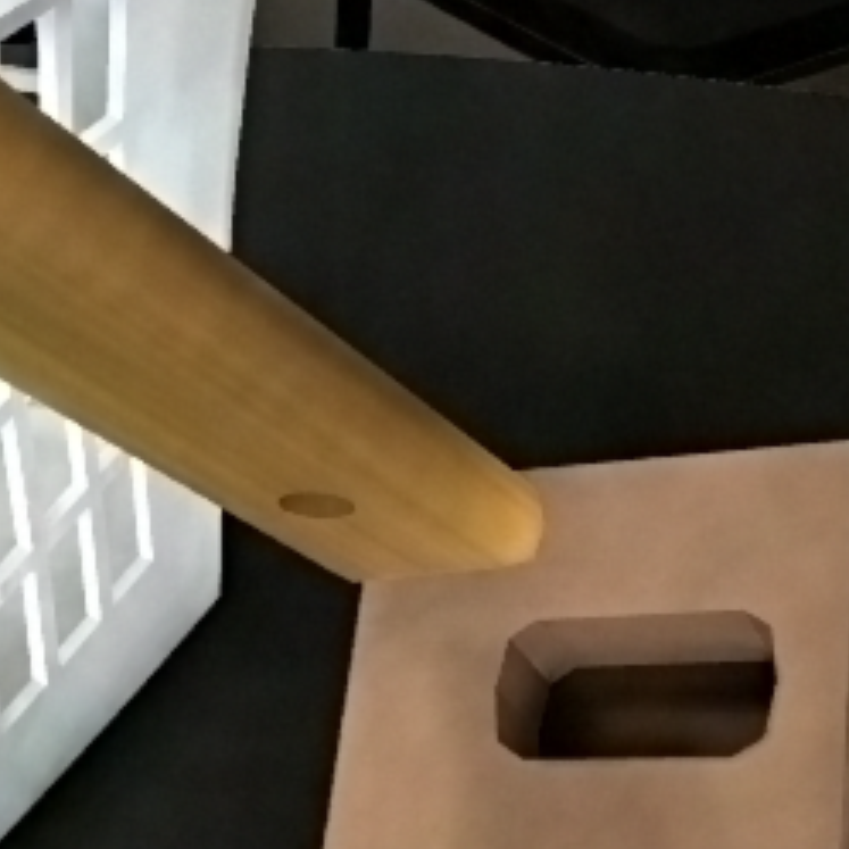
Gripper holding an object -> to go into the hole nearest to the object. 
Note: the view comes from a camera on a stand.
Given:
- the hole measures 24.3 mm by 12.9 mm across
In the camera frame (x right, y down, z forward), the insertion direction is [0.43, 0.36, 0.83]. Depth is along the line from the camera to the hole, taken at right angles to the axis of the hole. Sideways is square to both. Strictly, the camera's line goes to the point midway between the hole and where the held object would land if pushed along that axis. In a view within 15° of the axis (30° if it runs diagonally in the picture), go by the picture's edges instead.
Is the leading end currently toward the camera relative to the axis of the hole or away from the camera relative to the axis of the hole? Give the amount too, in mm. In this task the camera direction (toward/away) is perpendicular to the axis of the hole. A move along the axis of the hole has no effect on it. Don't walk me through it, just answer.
away, 14.5 mm
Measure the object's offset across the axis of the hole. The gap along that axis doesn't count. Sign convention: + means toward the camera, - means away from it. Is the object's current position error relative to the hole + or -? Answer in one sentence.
The error is -.
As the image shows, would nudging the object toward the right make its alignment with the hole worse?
No
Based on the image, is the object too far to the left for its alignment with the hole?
Yes
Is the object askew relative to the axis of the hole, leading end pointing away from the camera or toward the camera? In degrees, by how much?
away, 3.0°
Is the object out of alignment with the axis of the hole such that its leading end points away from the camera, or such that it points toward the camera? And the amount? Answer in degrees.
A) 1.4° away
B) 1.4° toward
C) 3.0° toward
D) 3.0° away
D
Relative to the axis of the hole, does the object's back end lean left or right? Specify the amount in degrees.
left, 7.5°
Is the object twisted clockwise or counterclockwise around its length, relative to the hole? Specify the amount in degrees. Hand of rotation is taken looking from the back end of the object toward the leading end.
counterclockwise, 0.2°
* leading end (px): [445, 540]
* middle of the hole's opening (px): [630, 685]
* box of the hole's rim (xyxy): [495, 610, 776, 759]
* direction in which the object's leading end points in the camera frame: [0.50, 0.24, 0.83]
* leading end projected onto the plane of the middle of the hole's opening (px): [501, 603]
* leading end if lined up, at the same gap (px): [581, 625]
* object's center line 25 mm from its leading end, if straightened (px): [309, 387]
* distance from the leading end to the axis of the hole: 15.0 mm
